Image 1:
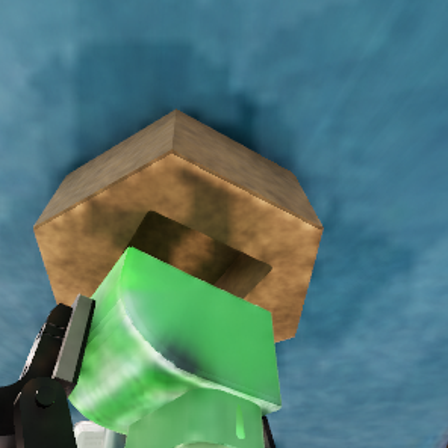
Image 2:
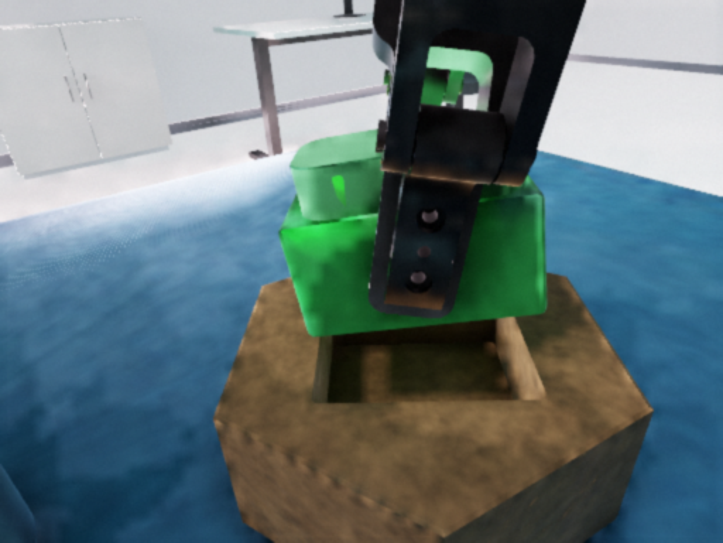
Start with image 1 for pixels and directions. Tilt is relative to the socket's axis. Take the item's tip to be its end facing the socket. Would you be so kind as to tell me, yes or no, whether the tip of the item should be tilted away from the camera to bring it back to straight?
Yes
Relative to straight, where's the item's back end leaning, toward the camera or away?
It's leaning away from the camera.
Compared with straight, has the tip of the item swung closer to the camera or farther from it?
closer
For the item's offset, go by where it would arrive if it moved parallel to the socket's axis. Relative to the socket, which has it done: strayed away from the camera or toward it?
toward
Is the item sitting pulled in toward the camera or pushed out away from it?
Pulled in toward the camera, 3 mm.
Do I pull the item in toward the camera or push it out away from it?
Push it out away from the camera, 3 mm.
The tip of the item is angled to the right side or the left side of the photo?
It is angled to the right side.
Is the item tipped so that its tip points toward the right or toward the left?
Its tip points toward the right.
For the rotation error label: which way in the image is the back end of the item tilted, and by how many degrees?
Left, 3°
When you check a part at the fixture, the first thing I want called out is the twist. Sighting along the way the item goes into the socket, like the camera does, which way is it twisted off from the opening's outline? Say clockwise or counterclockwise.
clockwise
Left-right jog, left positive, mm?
-6 mm
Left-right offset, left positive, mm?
6 mm
